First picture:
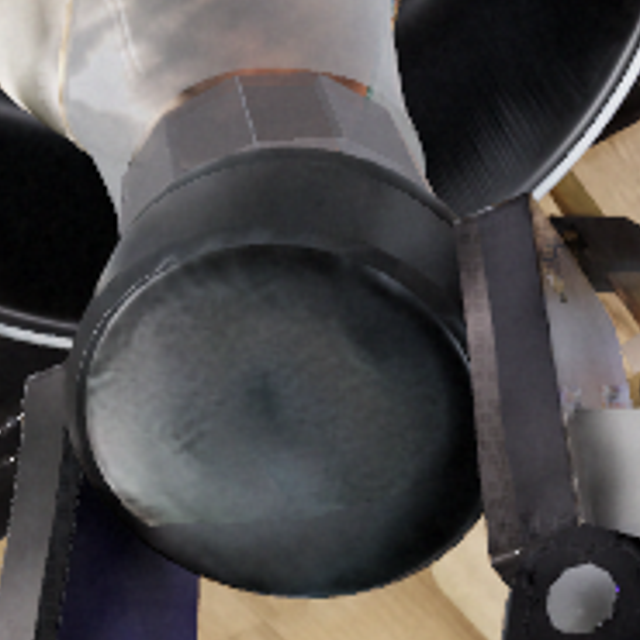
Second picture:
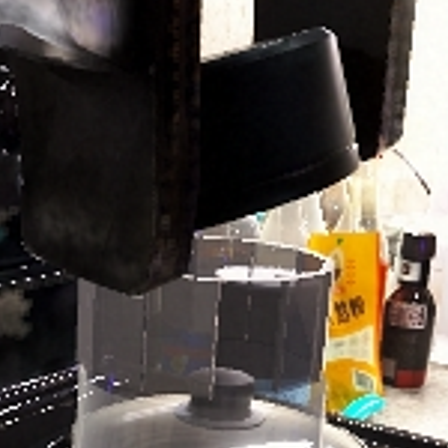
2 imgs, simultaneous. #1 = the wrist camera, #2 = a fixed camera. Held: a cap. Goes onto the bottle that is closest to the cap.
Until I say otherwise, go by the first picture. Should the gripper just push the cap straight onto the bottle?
Not yet. Swing the cap's rear end 15° right and 8° away from the camera, pivoting on its leading end. Then push it straight on.

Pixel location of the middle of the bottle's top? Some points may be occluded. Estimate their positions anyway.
(294, 285)

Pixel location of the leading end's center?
(304, 320)

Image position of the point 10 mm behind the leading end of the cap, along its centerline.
(291, 372)

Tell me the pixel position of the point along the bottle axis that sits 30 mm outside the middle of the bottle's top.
(346, 472)

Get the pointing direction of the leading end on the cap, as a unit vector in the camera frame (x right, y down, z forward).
[0.11, -0.29, 0.95]

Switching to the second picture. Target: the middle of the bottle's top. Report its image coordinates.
(207, 255)

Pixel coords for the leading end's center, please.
(211, 210)

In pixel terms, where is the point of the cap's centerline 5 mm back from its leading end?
(202, 174)

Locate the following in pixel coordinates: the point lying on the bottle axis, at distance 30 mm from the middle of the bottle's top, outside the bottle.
(222, 27)

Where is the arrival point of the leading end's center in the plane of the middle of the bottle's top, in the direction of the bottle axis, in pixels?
(208, 255)

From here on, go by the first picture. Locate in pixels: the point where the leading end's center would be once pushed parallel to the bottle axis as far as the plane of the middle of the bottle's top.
(295, 286)

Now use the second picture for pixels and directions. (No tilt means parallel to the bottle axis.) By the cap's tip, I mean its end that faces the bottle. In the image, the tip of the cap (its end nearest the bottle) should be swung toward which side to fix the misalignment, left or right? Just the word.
left

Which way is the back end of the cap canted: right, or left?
It's canted left.
